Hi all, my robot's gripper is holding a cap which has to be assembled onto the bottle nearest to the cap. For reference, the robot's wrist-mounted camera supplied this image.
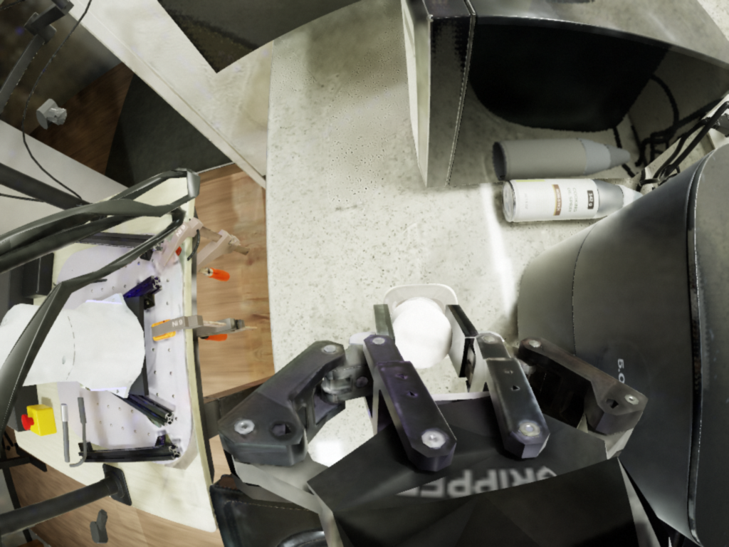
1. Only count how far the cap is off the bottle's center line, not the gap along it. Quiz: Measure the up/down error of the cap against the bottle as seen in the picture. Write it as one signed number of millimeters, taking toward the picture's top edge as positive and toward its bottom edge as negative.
-4.8 mm
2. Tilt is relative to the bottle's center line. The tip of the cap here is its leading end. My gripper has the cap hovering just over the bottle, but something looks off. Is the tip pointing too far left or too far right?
Too far left.
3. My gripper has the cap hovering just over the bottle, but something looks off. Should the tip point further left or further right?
Further right.
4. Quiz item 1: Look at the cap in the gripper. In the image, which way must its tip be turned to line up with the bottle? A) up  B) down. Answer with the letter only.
B
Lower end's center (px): (415, 329)
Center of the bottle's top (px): (421, 320)
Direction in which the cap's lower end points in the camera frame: [0.01, -0.01, 1.00]
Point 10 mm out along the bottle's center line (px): (421, 320)
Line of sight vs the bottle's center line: 1°
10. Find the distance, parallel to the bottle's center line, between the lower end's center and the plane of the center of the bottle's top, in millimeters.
Hard to tell when looking along the axis: roughly 4 to 24 mm. A side view would help.
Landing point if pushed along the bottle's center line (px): (415, 329)
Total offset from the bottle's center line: 5.9 mm
